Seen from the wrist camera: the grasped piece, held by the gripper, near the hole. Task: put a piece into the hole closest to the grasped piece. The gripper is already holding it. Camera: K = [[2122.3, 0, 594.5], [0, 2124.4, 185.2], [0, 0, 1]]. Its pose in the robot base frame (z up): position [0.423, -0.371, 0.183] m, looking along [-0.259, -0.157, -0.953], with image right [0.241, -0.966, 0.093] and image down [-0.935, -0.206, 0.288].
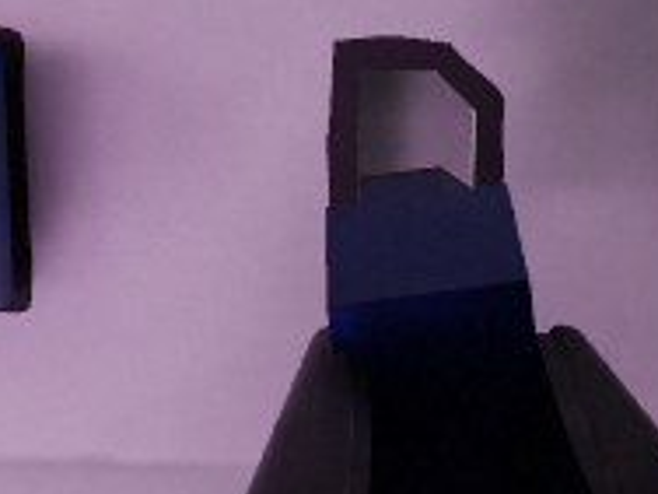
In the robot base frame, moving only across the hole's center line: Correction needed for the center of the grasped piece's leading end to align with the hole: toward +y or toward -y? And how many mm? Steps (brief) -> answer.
Move to the right ≈ -0.5 mm, along [0.27, -0.96, 0.00]
Move further from the camera ≈ -0.1 mm, along [-0.96, -0.27, 0.00]
y: -0.5 × -0.96 + -0.1 × -0.27 = 0.5 mm
Answer: 0.5 mm +y
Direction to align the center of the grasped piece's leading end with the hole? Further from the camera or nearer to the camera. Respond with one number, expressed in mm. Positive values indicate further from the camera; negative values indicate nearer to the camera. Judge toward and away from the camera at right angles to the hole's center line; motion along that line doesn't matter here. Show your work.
Leading end at (428, 277), hole at (416, 178)
Gap along the axis ≈ 24.7 mm
Pushed straight in, it lands at (422, 178)
Its miss has a component of 1.2 px further from the camera
Scale that way ≈ 11.68 px/mm
Offset = 1.2 / 11.68 = 0.1 mm
Answer: -0.1
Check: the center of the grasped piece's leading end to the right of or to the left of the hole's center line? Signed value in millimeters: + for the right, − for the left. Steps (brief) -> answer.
Leading end at (428, 277), hole at (416, 178)
Gap along the axis ≈ 24.7 mm
Pushed straight in, it lands at (422, 178)
Its miss has a component of 6.3 px to the right
Scale that way ≈ 12.21 px/mm
Offset = 6.3 / 12.21 = 0.5 mm
Answer: +0.5
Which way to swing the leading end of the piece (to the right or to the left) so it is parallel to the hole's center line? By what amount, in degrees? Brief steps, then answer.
Leading end at (428, 277)
20 mm back along its center line: (443, 404)
If it were straight, that would be at (433, 384)
The difference has a component of 8.2 px to the right
At about 16.12 px/mm, that's 8.2 / 16.12 = 0.5 mm
Its back end leans asin(0.5 / 20) = 1° that way, so its leading end points to the left
Answer: 1° right
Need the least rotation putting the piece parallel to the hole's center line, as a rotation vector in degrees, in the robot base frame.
[-3, 4, 0]
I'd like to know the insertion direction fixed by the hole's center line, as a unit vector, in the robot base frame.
[0.00, 0.00, -1.00]
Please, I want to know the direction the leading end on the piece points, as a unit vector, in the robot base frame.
[0.06, 0.04, -1.00]
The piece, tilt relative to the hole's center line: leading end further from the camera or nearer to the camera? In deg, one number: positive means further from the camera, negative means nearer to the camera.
-4
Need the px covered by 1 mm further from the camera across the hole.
11.7
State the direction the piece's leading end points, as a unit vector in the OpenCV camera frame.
[-0.12, -0.35, 0.93]
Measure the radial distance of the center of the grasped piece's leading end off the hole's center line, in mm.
0.5
